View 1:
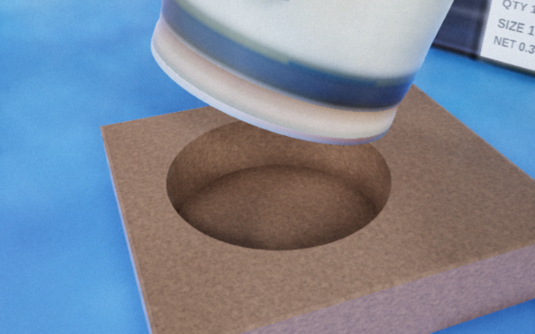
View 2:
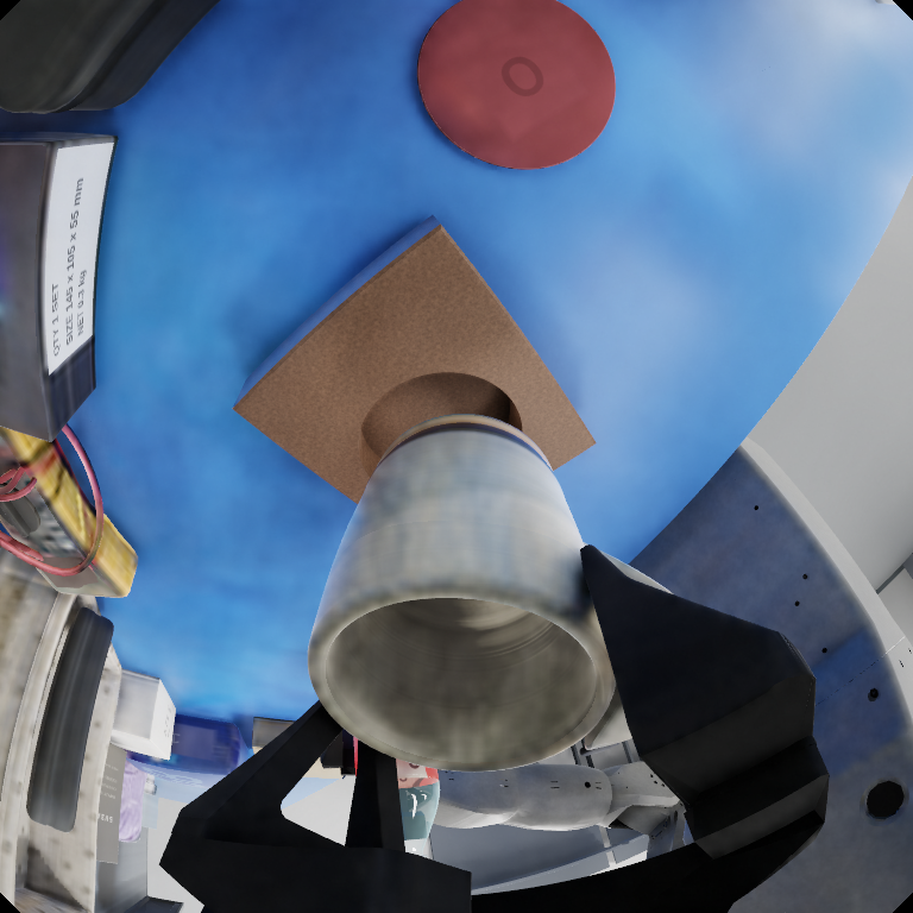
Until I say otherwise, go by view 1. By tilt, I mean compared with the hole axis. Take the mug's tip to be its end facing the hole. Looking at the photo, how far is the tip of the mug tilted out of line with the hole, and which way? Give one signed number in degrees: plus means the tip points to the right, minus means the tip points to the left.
-20°

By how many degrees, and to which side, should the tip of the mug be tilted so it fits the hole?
20° to the right

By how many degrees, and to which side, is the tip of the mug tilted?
20° to the left

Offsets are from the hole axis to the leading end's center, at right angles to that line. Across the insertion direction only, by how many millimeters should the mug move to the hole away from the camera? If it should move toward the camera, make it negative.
+3.9 mm

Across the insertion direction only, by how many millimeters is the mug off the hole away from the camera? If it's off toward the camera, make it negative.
-3.9 mm

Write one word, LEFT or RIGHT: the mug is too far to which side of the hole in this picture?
LEFT

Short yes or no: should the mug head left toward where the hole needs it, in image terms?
No

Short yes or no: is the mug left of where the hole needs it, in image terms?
Yes

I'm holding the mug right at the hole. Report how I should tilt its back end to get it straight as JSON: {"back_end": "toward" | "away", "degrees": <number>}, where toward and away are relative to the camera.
{"back_end": "toward", "degrees": 6}

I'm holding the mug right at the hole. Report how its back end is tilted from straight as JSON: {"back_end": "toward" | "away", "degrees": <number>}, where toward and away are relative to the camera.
{"back_end": "away", "degrees": 6}

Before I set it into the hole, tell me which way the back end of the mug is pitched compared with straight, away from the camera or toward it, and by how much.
Away from the camera by 6°
